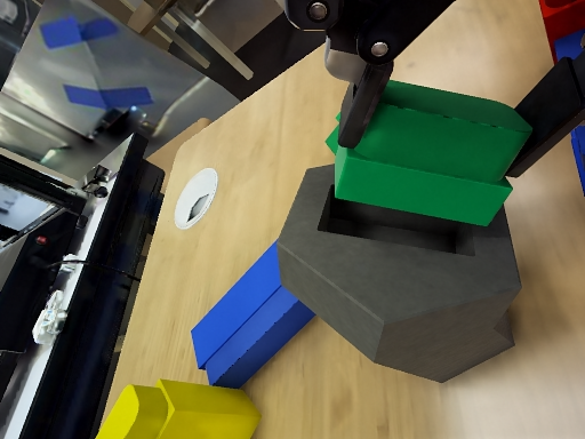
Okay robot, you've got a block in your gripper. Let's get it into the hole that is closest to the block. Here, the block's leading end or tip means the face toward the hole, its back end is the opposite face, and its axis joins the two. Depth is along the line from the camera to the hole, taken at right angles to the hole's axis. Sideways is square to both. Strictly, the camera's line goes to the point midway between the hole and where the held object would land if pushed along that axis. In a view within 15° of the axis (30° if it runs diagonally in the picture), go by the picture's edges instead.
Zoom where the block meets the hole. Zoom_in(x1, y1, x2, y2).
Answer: zoom_in(280, 30, 580, 330)
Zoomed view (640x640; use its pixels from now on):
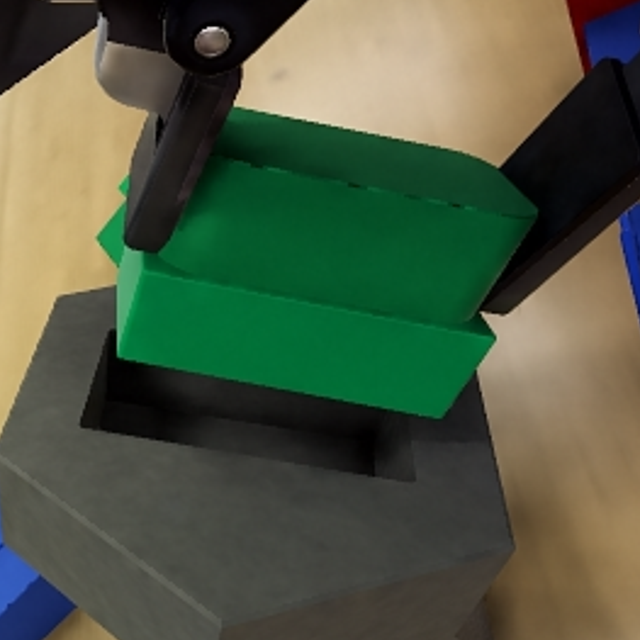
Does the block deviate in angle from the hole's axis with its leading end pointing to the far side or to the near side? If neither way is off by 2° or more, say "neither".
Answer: Near side
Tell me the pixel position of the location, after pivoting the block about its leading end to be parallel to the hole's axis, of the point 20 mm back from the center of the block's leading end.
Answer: (288, 258)
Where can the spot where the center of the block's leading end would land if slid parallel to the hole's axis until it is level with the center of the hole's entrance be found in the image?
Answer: (257, 390)
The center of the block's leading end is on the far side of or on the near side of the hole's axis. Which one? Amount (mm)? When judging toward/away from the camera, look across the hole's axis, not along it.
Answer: Far side, 3.0 mm
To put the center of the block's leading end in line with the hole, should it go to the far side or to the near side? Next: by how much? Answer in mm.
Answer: Near side, 3.0 mm
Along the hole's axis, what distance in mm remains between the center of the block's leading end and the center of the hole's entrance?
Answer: 13.5 mm
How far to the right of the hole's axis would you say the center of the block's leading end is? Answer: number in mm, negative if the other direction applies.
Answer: 2.1
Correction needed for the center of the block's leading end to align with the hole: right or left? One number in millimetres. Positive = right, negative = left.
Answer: -2.1
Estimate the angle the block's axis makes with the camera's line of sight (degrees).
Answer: 60°
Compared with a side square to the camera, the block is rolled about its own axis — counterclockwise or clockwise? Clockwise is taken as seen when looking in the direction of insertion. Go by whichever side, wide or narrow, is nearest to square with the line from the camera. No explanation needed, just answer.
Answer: Counterclockwise
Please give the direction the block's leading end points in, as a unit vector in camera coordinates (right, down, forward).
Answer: [-0.16, 0.75, 0.64]
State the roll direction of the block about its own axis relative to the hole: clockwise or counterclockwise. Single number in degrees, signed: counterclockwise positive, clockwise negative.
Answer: 10
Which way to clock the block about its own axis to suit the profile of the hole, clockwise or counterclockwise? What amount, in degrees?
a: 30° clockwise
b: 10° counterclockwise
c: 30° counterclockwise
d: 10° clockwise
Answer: d
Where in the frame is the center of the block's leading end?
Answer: (268, 341)
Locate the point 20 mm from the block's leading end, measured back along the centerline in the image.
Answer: (307, 255)
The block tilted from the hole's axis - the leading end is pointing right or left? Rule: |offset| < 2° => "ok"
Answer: Left
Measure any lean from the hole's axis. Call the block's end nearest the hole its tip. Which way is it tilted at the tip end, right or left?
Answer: left
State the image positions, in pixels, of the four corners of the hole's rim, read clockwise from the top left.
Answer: (109, 328), (403, 368), (416, 484), (78, 427)
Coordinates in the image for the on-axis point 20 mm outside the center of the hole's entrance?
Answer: (261, 323)
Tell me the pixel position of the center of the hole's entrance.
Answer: (244, 397)
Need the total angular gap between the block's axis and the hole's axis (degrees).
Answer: 12°
